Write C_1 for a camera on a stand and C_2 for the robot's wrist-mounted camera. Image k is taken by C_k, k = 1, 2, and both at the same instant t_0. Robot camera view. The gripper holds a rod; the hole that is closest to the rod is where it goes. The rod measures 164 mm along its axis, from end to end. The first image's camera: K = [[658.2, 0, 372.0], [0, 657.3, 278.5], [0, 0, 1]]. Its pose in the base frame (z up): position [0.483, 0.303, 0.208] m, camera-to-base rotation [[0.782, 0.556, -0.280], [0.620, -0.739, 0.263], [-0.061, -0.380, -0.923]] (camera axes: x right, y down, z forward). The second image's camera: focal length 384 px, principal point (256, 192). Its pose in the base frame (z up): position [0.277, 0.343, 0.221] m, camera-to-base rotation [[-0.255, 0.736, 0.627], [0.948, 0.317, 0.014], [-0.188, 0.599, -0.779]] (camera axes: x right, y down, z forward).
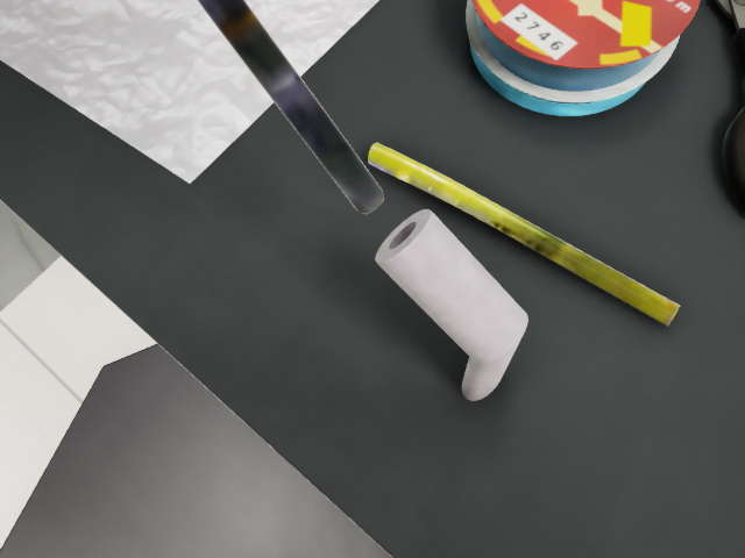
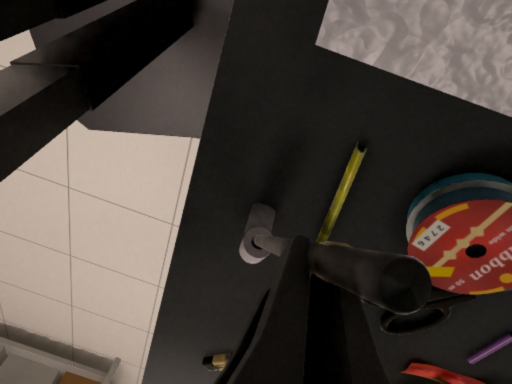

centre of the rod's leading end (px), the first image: (373, 206)
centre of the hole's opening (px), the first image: (402, 235)
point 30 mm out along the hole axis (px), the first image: (315, 145)
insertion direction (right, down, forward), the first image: [0.68, 0.67, 0.29]
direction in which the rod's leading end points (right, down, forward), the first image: [0.56, 0.71, 0.43]
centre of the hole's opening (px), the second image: (258, 242)
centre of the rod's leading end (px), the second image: (260, 240)
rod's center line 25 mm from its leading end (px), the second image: (266, 242)
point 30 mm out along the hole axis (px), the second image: (265, 234)
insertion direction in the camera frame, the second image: [-0.10, 0.26, 0.96]
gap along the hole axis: 0.0103 m
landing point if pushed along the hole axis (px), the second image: (258, 243)
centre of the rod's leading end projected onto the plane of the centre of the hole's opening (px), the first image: (402, 236)
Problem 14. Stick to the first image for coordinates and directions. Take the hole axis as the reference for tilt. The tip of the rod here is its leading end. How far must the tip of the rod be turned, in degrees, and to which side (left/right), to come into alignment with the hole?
7 degrees, right
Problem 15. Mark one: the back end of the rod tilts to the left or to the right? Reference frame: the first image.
right
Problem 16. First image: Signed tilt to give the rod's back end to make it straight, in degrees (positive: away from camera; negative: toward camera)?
+8°
